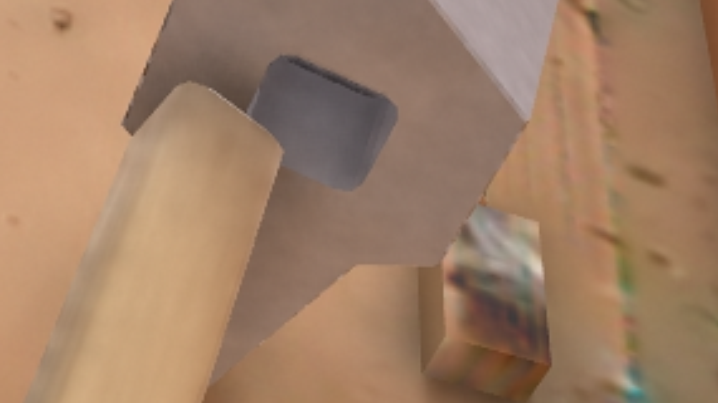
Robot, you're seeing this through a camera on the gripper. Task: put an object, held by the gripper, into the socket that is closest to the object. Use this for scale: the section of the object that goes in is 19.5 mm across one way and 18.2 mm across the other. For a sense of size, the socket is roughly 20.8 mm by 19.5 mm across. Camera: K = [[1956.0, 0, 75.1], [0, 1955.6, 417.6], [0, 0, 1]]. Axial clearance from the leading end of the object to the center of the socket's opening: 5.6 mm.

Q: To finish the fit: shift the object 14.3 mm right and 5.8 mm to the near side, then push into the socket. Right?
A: No. Swing the object's rear end 4 degrees to the far side, pivoting on its leading end. Turn it 16 degrees counterclockwise, as seen from its rear end. Then make that move, and guide it straight in.
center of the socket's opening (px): (316, 124)
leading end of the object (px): (208, 140)
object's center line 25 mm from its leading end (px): (174, 234)
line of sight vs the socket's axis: 37 degrees
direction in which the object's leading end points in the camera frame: [0.24, -0.64, 0.73]
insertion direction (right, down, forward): [0.29, -0.67, 0.68]
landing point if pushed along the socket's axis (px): (217, 119)
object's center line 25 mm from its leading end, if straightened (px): (164, 242)
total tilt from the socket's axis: 5 degrees
